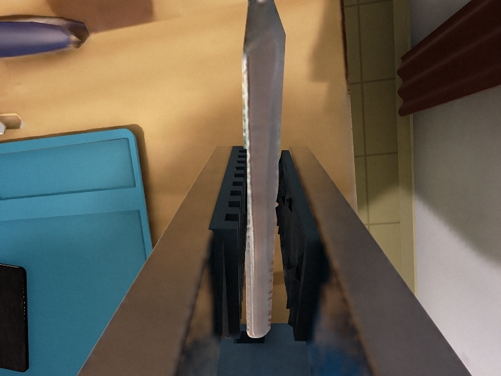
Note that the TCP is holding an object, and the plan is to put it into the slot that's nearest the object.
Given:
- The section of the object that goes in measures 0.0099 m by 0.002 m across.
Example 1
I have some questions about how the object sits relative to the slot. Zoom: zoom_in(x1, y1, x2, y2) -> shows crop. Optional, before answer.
zoom_in(210, 270, 310, 370)
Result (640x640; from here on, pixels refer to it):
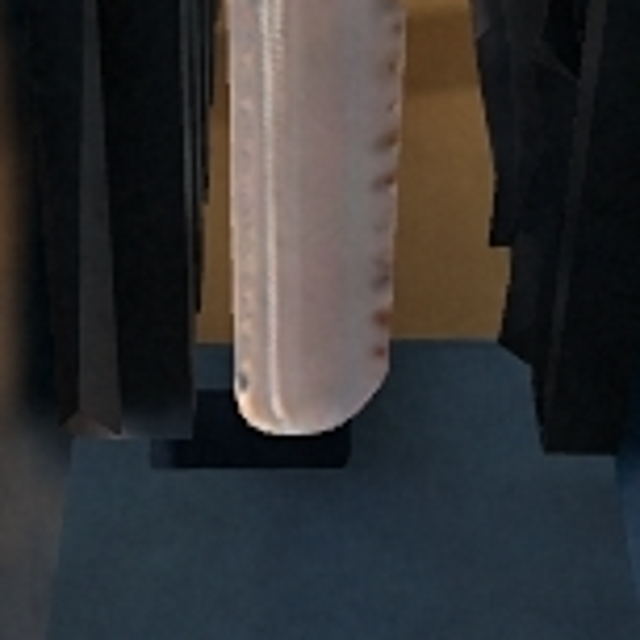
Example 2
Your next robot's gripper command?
Tilt the object's back end 7 degrees to the left, pivoting on its leading end. Twist it 14 degrees clockwise, as seen from its back end. Move the object 0.36 cm to the left. Then push it straight in.
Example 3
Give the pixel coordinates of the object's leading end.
(305, 422)
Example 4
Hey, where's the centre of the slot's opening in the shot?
(250, 428)
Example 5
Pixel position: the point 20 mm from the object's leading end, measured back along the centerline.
(309, 212)
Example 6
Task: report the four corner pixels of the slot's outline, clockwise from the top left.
(156, 390), (351, 387), (349, 468), (146, 470)
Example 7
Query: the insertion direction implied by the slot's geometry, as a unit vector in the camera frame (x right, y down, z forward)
[0.13, 0.88, 0.45]
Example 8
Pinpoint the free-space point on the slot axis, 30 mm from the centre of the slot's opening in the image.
(182, 105)
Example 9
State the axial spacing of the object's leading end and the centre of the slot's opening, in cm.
0.03
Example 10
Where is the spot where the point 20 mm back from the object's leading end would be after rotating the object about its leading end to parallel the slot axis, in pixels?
(266, 215)
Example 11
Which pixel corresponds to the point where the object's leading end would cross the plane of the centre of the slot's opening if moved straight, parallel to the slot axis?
(305, 425)
